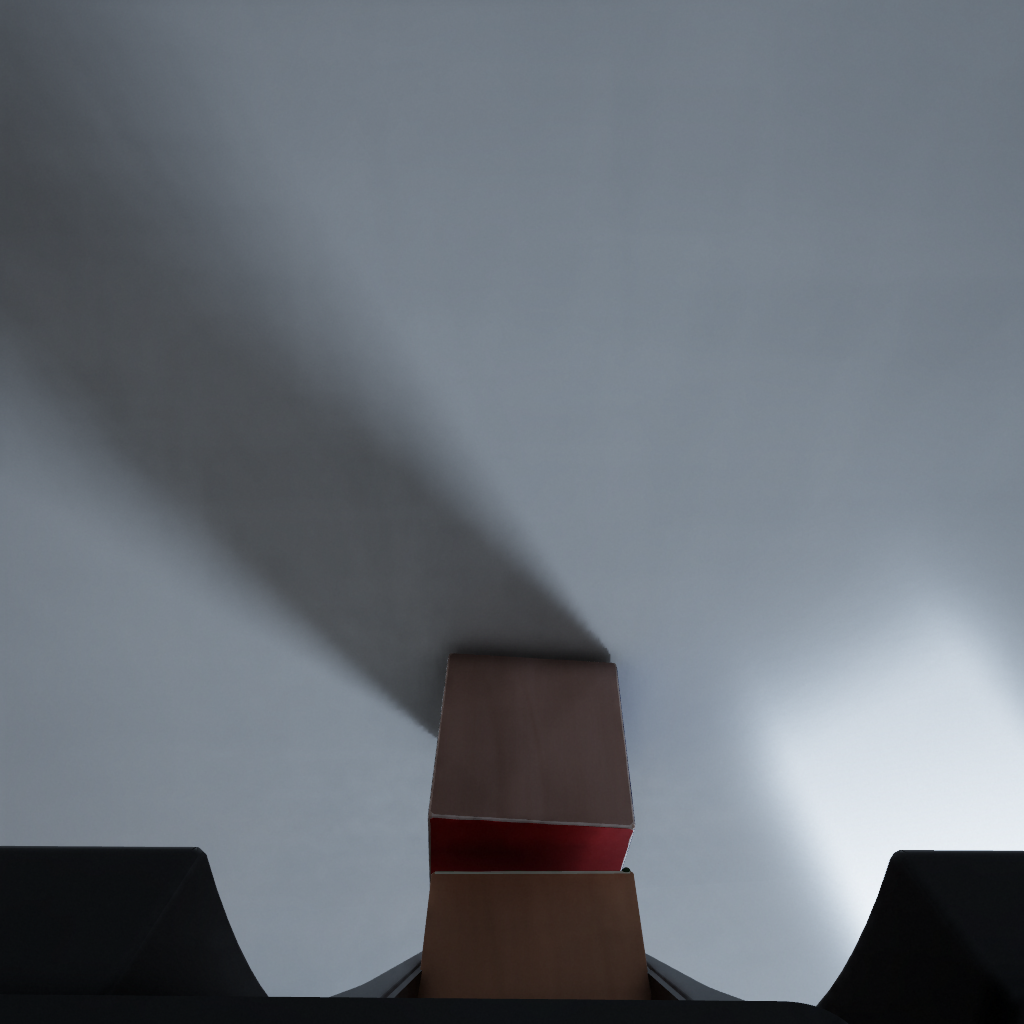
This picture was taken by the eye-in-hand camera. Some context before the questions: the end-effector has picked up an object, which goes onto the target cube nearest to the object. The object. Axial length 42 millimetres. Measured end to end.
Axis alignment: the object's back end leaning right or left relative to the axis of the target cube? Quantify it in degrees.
0.9 degrees right
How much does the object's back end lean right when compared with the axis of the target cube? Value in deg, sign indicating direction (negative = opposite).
+0.9
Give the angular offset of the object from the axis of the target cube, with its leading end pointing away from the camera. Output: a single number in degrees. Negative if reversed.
+7.5
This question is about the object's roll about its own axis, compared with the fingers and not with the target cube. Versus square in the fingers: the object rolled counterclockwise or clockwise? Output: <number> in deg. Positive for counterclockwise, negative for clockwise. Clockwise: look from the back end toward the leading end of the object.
+0.7
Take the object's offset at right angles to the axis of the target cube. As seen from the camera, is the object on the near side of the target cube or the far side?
far
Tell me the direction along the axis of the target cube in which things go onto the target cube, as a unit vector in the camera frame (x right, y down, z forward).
[0.03, -0.61, 0.79]
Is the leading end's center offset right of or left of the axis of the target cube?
right
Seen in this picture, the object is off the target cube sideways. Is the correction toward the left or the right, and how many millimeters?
Toward the left, 2 mm
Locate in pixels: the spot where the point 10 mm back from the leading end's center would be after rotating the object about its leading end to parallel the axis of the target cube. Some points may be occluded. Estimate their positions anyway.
[532, 979]
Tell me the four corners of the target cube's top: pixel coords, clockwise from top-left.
[426, 815], [637, 827], [607, 920], [429, 911]
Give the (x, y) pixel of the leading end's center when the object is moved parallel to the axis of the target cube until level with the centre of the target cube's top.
[533, 886]
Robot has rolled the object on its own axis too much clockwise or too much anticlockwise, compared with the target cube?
anticlockwise
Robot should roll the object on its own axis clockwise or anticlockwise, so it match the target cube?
clockwise
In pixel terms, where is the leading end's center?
[533, 924]
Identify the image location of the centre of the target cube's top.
[524, 872]
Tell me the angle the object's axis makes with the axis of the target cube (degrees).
7.6
